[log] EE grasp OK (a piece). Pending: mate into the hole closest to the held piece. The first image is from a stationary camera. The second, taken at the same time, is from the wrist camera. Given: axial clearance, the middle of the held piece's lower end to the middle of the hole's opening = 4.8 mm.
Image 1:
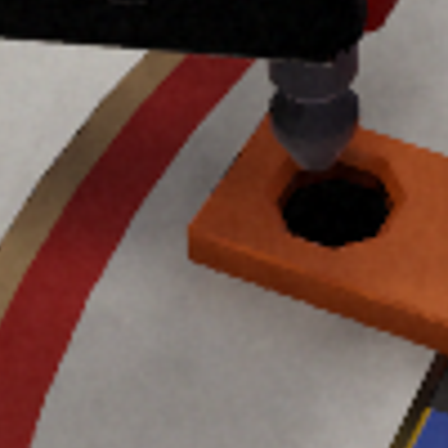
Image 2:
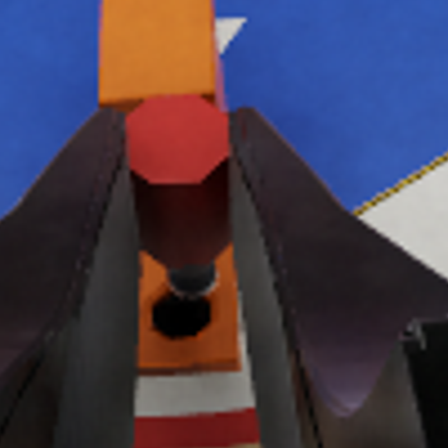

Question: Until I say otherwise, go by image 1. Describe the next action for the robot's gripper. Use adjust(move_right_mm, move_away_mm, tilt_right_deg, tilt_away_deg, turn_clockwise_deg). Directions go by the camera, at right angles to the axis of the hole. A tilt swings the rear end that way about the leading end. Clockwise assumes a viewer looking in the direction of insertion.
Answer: adjust(1.3, 1.8, 1, 1, 0)
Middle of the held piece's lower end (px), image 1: (316, 160)
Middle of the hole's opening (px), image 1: (335, 194)
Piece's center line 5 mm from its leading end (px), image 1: (314, 104)
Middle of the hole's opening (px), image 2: (180, 310)
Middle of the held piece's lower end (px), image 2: (194, 291)
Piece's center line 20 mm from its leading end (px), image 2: (182, 199)
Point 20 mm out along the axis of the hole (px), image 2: (163, 219)
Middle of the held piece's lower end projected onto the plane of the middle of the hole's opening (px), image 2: (197, 311)
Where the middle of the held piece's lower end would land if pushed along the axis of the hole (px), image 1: (316, 214)
